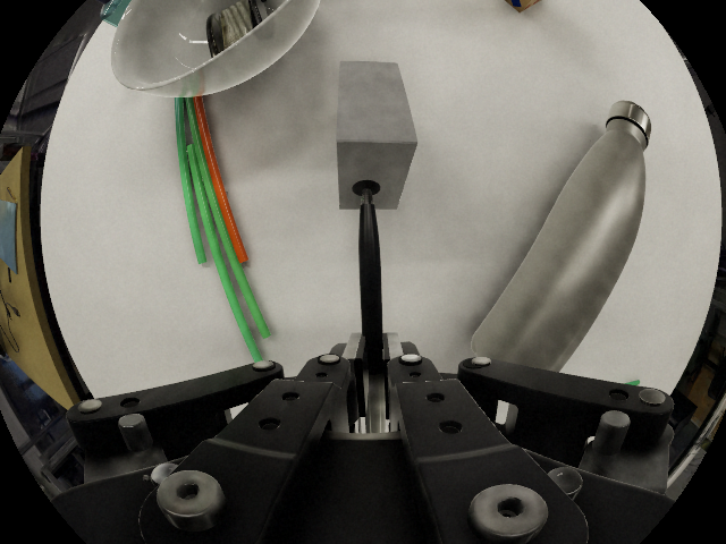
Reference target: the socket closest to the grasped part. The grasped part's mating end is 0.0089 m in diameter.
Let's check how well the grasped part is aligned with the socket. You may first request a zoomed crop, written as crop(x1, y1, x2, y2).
crop(320, 140, 440, 260)
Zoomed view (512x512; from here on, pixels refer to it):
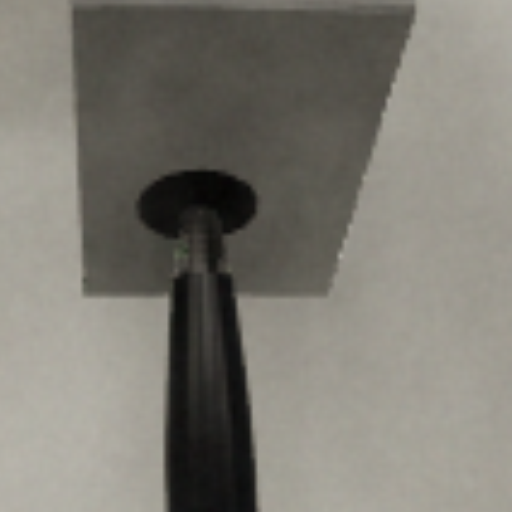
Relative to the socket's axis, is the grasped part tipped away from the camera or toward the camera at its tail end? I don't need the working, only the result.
away
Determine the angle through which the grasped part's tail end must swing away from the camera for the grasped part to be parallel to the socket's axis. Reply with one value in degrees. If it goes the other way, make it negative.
-21
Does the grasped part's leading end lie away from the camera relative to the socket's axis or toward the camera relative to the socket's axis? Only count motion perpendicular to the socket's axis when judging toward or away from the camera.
toward
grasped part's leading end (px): (199, 209)
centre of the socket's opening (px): (197, 206)
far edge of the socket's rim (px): (199, 240)
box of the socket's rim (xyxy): [136, 170, 258, 240]
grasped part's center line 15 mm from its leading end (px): (206, 363)
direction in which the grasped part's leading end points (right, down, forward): [-0.04, -1.00, -0.06]
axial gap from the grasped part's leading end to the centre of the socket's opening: 3.2 mm
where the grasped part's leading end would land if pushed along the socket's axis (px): (198, 183)
